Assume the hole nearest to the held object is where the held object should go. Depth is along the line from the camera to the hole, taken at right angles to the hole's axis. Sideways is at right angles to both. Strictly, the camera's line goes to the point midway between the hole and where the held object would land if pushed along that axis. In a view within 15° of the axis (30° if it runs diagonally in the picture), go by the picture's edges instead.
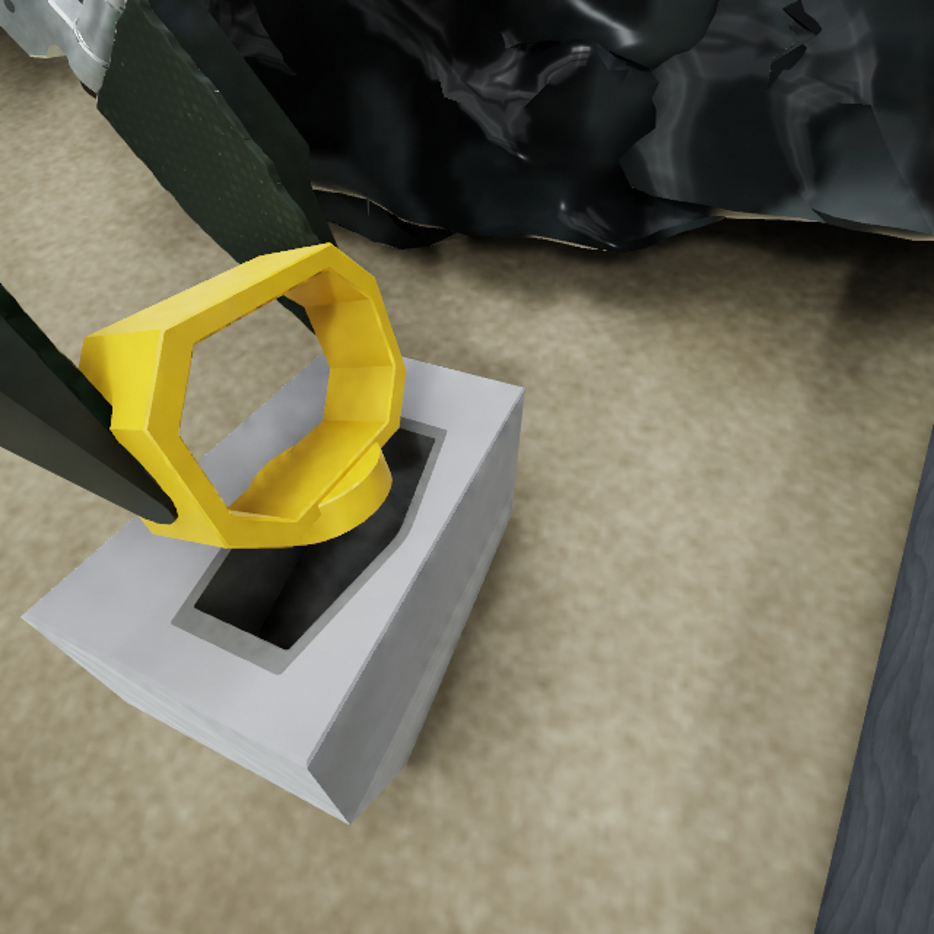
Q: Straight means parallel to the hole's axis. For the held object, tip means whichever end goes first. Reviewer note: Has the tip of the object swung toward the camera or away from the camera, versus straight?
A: The tip has swung 15° toward the camera.
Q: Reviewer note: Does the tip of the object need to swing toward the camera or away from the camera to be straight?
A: The tip needs to swing 15° away from the camera.
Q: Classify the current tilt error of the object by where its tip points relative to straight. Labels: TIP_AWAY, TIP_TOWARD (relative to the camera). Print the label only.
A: TIP_TOWARD
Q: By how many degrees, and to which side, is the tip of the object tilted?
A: 9° to the right
